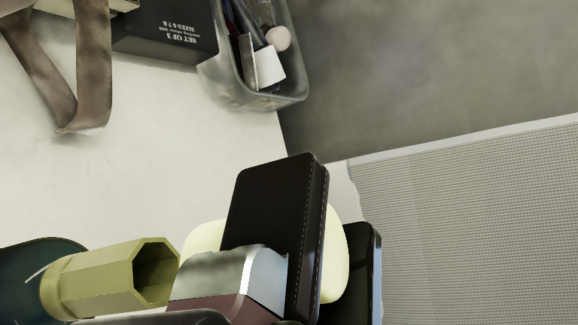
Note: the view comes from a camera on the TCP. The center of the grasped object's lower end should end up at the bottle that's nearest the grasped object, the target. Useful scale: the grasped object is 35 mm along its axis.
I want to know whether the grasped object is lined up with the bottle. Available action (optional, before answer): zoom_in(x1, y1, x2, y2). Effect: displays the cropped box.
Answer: zoom_in(60, 55, 330, 325)
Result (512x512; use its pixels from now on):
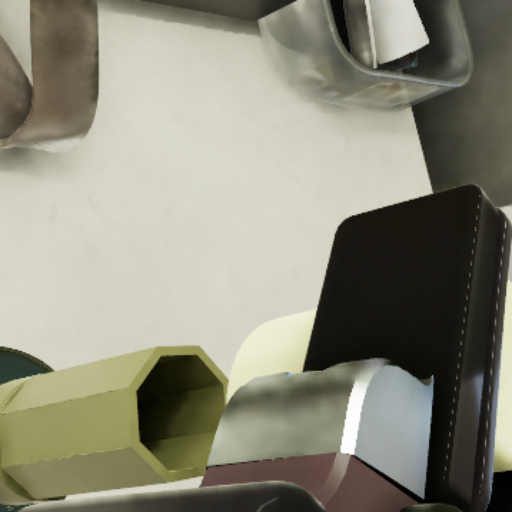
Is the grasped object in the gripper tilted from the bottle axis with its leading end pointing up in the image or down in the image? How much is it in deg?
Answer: down, 0.7°
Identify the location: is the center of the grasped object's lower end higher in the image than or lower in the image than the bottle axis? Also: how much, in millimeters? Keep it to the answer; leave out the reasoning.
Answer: lower, 2 mm
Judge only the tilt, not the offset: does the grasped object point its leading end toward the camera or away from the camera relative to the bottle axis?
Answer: toward
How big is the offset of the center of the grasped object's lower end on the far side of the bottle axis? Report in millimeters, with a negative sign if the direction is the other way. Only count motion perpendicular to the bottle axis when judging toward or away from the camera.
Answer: 2
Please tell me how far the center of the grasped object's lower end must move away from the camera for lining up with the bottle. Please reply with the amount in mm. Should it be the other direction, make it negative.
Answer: -2
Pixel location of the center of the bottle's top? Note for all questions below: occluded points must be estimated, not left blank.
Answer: (184, 411)
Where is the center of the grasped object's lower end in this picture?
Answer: (285, 407)
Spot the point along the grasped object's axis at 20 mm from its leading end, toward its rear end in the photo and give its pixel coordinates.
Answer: (406, 384)
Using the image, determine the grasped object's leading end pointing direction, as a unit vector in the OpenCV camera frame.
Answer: [-0.86, 0.25, 0.45]
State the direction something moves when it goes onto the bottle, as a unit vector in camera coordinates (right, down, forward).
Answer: [-0.83, 0.24, 0.50]
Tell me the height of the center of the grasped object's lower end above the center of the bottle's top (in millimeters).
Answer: 18 mm
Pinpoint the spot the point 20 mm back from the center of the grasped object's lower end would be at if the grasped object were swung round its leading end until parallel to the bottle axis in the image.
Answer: (401, 387)
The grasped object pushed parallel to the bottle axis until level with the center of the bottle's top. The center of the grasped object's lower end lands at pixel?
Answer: (197, 422)
